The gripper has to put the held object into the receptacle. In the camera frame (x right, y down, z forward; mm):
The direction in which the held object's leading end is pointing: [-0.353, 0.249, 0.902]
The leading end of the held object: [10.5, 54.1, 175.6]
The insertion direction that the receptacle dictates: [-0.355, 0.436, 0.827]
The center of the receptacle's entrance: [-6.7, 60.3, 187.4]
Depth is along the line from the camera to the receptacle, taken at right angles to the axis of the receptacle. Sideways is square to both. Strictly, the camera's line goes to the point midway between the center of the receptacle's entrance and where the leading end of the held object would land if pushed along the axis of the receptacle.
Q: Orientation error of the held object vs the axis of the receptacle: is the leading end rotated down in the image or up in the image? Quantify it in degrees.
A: Up, 10°
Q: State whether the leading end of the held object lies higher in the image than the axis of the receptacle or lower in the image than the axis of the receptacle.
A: Lower
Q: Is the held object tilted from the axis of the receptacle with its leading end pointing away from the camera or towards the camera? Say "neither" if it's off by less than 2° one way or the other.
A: Away
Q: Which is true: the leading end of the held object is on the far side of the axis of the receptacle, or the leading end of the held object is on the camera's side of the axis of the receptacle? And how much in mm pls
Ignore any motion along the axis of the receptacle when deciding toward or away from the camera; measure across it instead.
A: Far side, 10.1 mm
